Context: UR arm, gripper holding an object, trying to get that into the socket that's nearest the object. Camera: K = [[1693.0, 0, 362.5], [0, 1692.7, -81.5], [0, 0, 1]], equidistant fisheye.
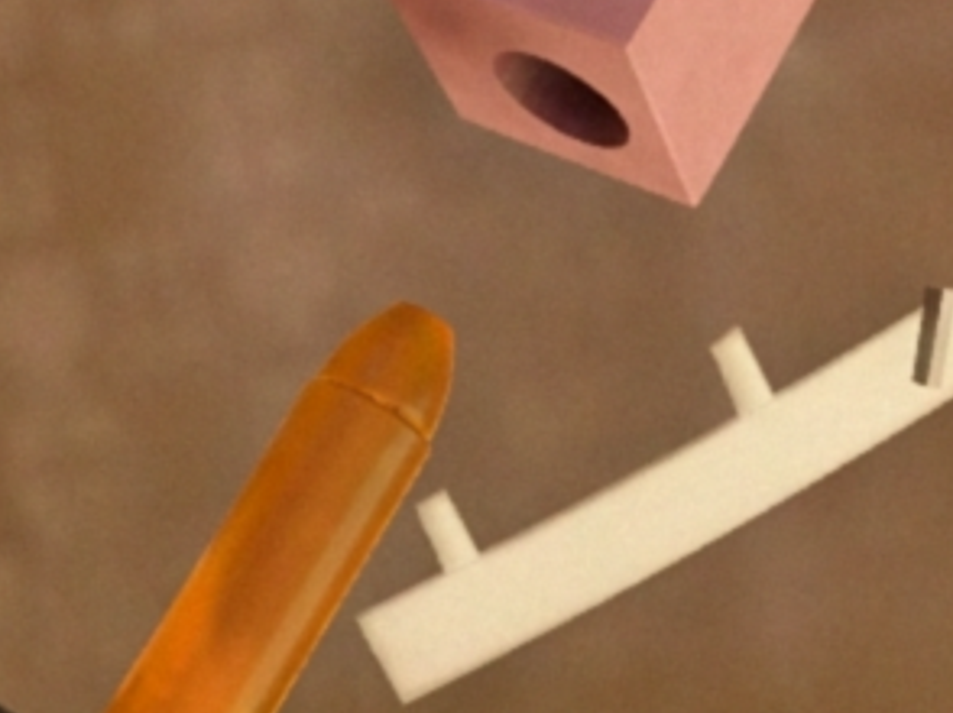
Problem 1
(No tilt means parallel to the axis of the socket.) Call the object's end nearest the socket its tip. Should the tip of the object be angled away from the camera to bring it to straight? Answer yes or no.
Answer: no
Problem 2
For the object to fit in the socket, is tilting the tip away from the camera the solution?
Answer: No
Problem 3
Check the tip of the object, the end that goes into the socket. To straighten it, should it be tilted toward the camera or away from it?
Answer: Toward the camera
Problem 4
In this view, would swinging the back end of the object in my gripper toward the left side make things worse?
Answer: No
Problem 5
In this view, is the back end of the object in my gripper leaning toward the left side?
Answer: No
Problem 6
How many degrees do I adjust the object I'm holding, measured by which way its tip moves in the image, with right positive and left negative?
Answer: 3°
